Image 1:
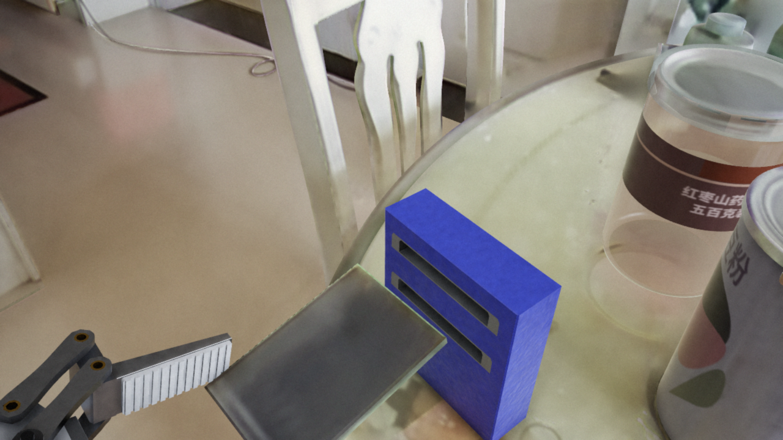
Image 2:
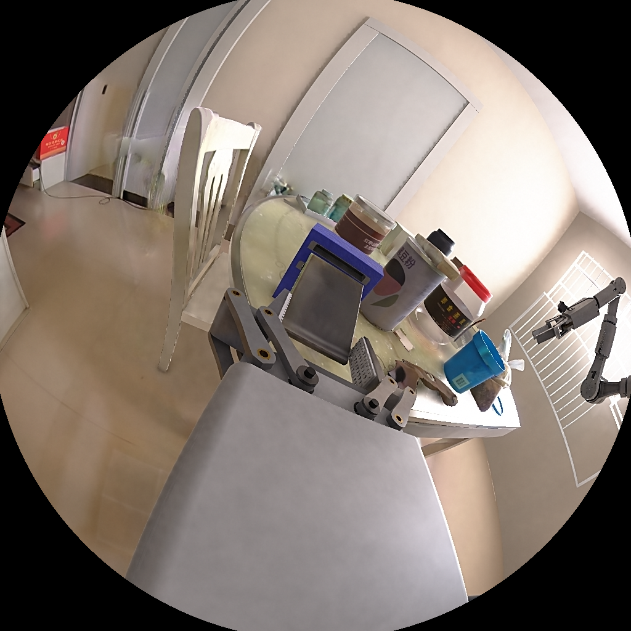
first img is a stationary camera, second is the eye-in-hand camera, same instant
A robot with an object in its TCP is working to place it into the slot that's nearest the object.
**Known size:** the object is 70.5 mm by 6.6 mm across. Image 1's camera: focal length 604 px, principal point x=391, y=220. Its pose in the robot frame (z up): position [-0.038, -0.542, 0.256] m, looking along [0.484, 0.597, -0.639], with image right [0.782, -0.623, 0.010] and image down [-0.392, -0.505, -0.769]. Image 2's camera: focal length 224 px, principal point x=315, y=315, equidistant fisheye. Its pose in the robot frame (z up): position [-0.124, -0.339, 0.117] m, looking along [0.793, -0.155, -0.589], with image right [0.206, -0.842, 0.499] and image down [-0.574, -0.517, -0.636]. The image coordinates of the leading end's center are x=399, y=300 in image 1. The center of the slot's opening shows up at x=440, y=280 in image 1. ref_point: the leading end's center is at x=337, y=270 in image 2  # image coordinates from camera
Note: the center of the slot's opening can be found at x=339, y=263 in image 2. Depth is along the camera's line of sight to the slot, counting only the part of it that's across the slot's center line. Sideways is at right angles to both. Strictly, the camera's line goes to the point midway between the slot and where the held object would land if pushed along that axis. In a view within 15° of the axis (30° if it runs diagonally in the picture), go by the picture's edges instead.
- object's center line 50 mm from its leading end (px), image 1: x=328, y=362
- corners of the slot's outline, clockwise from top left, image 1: x=399, y=238, x=489, y=313, x=487, y=326, x=399, y=251
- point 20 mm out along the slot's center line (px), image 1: x=413, y=296
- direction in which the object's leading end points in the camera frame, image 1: [0.73, -0.58, 0.36]
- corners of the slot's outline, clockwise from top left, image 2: x=316, y=243, x=366, y=276, x=361, y=282, x=312, y=249
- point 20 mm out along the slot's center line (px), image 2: x=337, y=269
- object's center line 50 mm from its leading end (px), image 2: x=326, y=301
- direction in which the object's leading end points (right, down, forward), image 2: [0.27, -0.73, 0.63]
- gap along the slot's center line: 29.0 mm
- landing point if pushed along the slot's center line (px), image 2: x=340, y=261
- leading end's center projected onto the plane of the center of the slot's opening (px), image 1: x=439, y=276
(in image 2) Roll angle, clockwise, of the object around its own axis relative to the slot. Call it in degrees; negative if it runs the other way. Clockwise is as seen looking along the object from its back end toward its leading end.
0.7
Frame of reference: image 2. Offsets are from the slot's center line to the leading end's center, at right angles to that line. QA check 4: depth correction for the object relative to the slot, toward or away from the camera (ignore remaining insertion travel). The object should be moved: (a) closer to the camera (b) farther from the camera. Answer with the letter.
b
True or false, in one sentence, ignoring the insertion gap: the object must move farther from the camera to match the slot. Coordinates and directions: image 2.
True, it must move farther from the camera.
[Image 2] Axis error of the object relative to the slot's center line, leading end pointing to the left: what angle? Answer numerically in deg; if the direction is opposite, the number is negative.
-1.3
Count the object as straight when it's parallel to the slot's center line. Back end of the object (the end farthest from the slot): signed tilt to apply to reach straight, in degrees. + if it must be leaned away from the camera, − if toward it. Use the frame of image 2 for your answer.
-13.4°
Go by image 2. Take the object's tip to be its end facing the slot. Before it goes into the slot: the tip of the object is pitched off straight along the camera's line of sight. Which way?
Toward the lens
